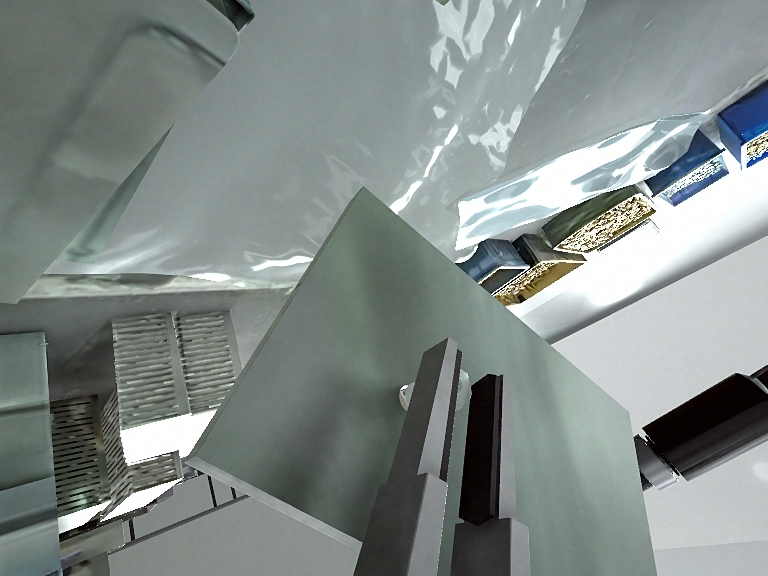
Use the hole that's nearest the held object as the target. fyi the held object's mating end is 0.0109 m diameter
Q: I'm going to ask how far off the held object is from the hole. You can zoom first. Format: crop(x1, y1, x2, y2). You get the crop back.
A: crop(350, 350, 450, 450)
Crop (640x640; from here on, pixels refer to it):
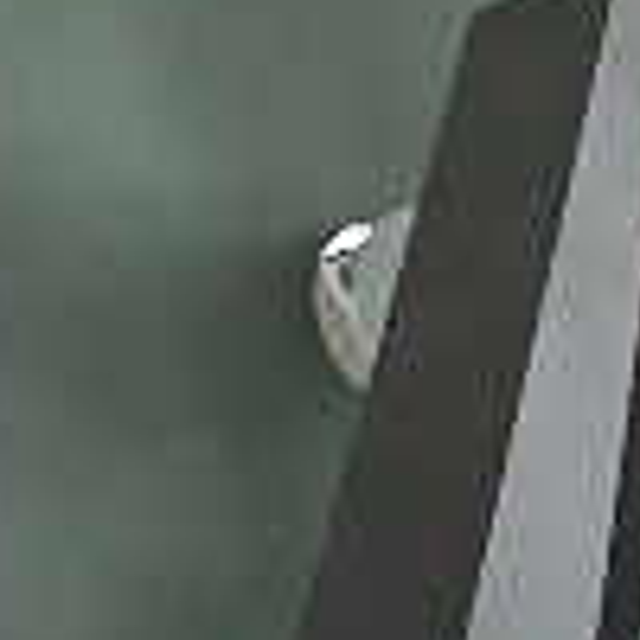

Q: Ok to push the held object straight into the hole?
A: Not yet. Tilt the held object's back end 3° toward the top of the picture and 7° to the far side, pivoting on its leading end. Then slide it straight in.

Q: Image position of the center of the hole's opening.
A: (385, 312)

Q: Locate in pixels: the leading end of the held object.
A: (419, 298)

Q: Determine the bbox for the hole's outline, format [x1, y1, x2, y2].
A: [315, 224, 453, 404]

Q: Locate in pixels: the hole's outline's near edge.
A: (322, 336)

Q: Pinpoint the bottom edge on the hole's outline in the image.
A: (417, 401)

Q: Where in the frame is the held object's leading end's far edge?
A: (483, 275)

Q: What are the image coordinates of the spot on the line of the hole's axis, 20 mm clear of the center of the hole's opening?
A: (604, 230)

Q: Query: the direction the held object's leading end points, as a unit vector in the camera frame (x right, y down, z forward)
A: [-0.52, 0.38, 0.77]

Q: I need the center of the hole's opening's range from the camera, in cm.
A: 16.3 cm

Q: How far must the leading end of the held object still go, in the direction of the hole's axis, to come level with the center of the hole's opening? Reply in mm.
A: 3.4 mm

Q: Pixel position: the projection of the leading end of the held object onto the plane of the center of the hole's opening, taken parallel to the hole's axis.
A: (385, 311)
